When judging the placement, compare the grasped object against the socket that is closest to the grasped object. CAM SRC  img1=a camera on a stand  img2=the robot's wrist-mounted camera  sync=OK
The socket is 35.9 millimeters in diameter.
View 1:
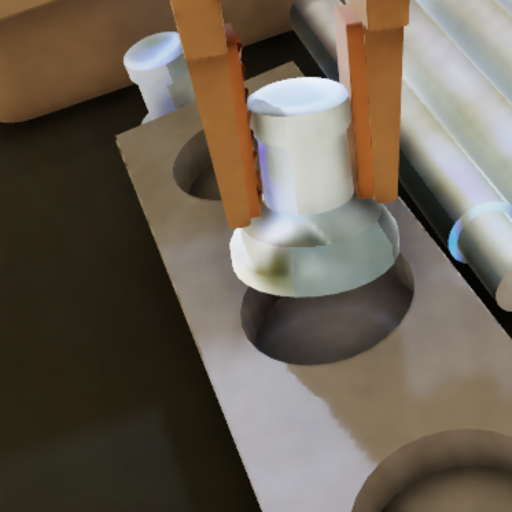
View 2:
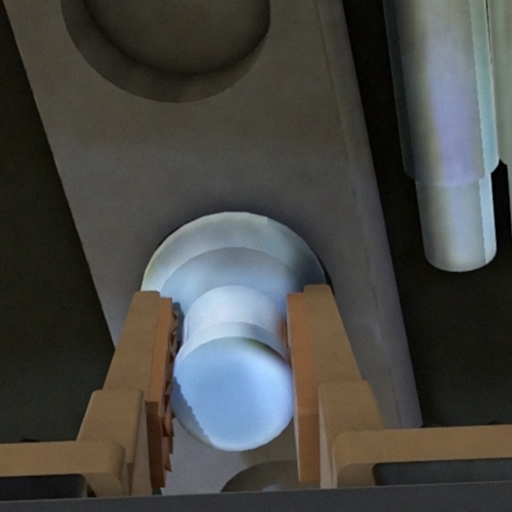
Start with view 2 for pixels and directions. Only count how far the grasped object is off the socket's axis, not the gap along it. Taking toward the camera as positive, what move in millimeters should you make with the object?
-4.8 mm

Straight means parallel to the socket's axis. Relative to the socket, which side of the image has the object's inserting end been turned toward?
Left

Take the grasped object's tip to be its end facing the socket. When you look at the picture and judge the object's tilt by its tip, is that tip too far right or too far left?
The tip is too far left.

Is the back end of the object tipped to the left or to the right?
right

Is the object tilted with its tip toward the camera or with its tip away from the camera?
It's tilted 14° with its tip away from the camera.

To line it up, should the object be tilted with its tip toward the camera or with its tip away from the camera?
Tilt it 14° with its tip toward the camera.

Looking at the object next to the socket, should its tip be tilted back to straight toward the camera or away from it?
Its tip should be tilted back toward the camera.
